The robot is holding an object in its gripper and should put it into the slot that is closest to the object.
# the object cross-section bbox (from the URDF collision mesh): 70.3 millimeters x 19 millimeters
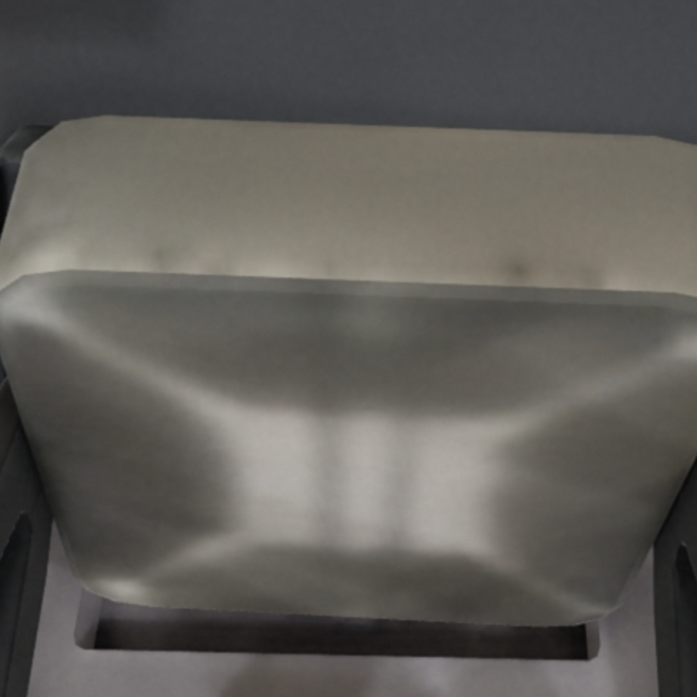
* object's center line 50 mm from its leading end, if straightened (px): (337, 331)
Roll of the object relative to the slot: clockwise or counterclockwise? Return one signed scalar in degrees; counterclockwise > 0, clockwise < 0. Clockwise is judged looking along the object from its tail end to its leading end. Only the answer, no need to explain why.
0
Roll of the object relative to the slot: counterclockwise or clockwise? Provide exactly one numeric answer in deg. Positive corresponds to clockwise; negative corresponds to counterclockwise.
0
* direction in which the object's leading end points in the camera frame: [-0.05, 0.59, 0.80]
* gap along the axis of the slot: 9 mm
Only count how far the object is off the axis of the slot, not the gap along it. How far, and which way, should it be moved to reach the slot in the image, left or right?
2 mm left
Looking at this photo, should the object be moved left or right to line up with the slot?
It should be moved left.
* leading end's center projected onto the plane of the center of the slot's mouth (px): (351, 584)
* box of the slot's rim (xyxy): [70, 512, 601, 661]
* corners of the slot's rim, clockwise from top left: (96, 512), (589, 522), (601, 661), (70, 649)
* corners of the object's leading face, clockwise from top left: (130, 479), (574, 503), (581, 633), (108, 608)
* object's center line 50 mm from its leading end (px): (362, 353)
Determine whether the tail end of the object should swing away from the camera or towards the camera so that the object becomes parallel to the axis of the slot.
away
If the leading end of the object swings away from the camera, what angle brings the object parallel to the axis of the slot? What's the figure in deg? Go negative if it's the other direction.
-3
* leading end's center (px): (349, 554)
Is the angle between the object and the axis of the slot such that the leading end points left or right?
left
